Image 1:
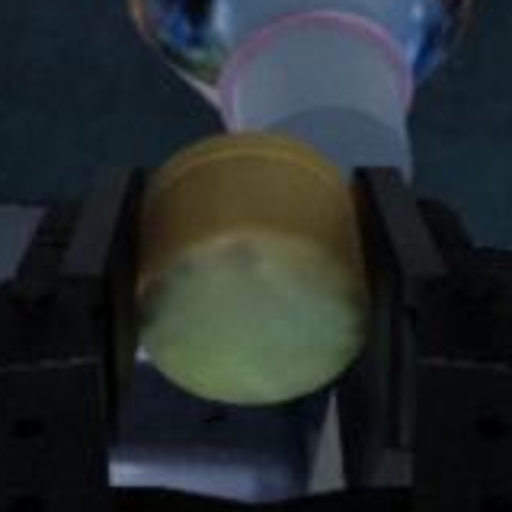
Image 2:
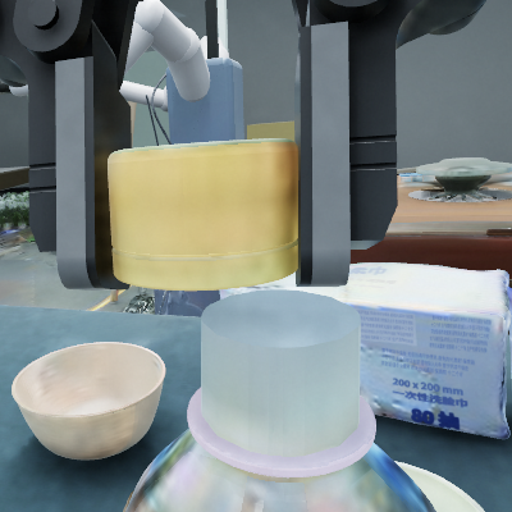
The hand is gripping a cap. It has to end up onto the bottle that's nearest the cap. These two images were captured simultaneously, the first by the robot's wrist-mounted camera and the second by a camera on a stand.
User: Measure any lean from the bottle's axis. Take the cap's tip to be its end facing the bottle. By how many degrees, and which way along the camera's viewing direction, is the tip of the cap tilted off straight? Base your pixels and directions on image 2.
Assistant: 4° toward the camera
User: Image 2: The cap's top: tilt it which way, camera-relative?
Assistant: Toward the camera.
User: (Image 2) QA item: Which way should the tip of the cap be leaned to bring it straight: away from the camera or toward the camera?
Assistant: The tip should be leaned 4° away from the camera.
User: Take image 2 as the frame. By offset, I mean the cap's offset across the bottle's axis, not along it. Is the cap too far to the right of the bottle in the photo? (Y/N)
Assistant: N
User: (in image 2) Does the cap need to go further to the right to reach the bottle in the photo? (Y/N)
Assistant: Y
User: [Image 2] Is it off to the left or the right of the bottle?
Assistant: left
